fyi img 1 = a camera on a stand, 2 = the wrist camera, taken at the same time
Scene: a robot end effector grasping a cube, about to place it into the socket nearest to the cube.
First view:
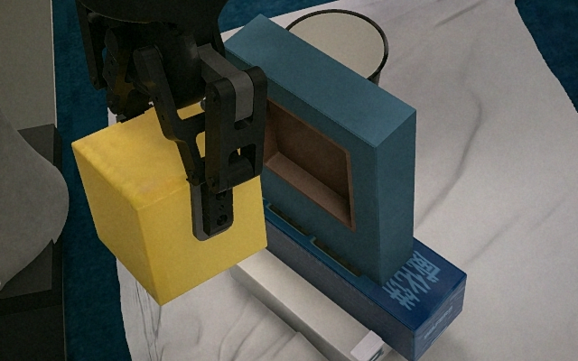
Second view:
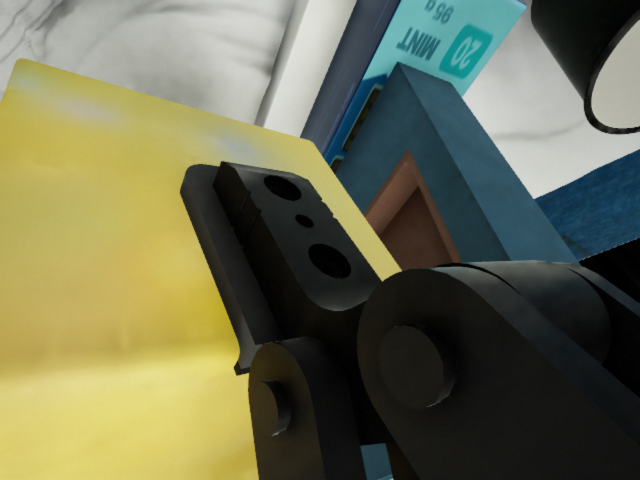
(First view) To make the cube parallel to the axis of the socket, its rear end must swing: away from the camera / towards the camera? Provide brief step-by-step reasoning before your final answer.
If it were straight, the cube would be seen about 72° from end-on
It's seen about 67° from end-on
Its rear end leans 72 - 67 = 5° towards the camera, so its leading end points away from the camera
Final answer: Away

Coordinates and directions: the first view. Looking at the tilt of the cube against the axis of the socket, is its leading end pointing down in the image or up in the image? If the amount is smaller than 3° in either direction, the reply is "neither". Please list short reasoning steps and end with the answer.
Leading end at (226, 168)
50 mm back along its center line: (149, 209)
If it were straight, that would be at (159, 226)
The difference has a component of 19.4 px up in the image
At about 1.87 px/mm, that's 19.4 / 1.87 = 10.4 mm
Its rear end leans asin(10.4 / 50) = 12° that way, so its leading end points down in the image
Final answer: Down

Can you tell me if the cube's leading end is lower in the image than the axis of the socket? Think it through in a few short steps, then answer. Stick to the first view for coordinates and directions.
Leading end at (226, 168), socket at (300, 158)
Gap along the axis ≈ 41.1 mm
Pushed straight in, it lands at (277, 124)
Its miss has a component of 40.5 px up in the image
Scale that way ≈ 1.72 px/mm
Offset = 40.5 / 1.72 = 23.5 mm
Final answer: No

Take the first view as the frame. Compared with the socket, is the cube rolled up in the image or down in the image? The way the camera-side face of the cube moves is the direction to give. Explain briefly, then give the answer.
Across its leading end, its midline runs from (219, 118) to (233, 215)
Matched to the socket, that would run from (225, 123) to (227, 209)
So it's rolled about 9° up in the image
Final answer: Up

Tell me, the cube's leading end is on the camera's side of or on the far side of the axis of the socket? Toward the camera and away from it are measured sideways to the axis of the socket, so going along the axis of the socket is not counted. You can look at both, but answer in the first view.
Camera's side

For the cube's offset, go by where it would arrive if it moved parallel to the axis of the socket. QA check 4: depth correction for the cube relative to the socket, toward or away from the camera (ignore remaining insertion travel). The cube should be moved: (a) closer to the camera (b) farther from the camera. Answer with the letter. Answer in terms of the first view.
b

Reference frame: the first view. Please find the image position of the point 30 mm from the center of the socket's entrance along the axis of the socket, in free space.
(264, 190)

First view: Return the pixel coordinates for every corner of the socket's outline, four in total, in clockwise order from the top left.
(246, 84), (345, 152), (352, 228), (264, 163)

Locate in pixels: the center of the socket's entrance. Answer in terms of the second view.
(381, 292)

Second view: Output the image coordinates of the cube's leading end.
(305, 304)

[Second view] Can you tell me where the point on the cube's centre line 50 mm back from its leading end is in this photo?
(112, 308)

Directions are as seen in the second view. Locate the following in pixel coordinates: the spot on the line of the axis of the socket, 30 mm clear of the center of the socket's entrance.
(312, 284)

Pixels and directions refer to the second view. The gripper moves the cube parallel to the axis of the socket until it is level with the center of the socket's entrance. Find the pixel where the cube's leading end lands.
(418, 315)

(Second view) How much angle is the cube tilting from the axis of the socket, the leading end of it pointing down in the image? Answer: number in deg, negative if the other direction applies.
-5

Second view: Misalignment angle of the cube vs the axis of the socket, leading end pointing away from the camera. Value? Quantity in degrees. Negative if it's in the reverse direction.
12

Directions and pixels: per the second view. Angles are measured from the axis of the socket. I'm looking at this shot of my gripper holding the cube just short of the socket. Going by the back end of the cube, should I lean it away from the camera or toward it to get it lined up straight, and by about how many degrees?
Away from the camera, 12°

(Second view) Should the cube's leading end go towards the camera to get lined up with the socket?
No
